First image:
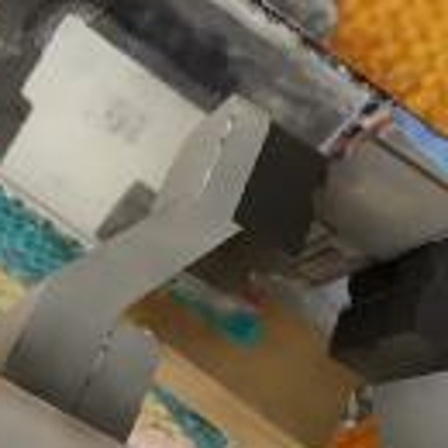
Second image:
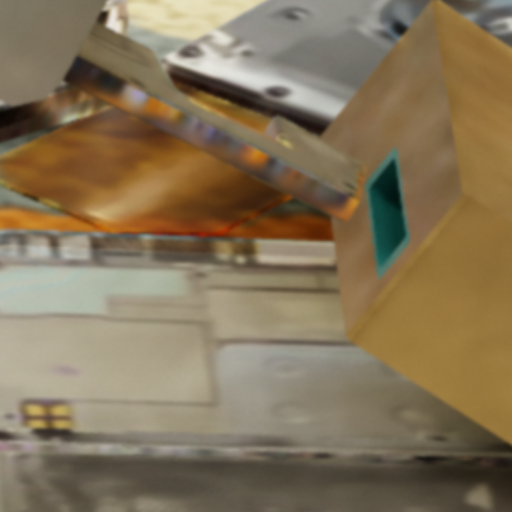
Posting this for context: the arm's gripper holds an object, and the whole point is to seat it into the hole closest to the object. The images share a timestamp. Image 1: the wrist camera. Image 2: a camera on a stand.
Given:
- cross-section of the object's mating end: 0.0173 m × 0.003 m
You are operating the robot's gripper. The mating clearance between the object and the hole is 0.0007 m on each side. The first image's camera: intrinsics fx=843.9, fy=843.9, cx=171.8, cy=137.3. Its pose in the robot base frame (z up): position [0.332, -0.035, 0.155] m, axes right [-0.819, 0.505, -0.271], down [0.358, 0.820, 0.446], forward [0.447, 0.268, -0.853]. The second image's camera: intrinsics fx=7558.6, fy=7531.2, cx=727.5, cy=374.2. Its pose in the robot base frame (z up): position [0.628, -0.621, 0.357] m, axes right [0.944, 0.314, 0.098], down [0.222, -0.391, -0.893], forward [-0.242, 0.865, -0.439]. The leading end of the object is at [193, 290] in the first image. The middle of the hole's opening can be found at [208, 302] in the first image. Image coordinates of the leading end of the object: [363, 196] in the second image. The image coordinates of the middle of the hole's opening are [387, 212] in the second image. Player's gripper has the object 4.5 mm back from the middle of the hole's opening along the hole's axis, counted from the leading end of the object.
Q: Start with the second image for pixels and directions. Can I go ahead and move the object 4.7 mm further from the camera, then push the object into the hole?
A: No. Tilt the object's tail end 6 deg toward the top of the picture and 7 deg nearer to the camera, pivoting on its leading end. Twist it 7 deg clockwise, as seen from its tail end. Then make that move, and guide it straight in.
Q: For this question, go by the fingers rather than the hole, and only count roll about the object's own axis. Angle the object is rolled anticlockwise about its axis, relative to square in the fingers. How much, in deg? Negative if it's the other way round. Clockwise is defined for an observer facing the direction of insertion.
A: -1
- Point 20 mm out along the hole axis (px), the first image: [250, 284]
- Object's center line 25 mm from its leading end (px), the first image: [267, 255]
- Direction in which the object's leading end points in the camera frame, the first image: [-0.44, 0.37, 0.82]
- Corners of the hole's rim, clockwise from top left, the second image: [394, 156], [406, 236], [379, 268], [368, 188]
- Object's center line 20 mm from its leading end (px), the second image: [187, 106]
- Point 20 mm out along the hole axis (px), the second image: [227, 108]
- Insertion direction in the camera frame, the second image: [0.78, 0.51, 0.35]
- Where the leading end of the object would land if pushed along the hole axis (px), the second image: [399, 219]
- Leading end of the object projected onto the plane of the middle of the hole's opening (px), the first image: [185, 294]
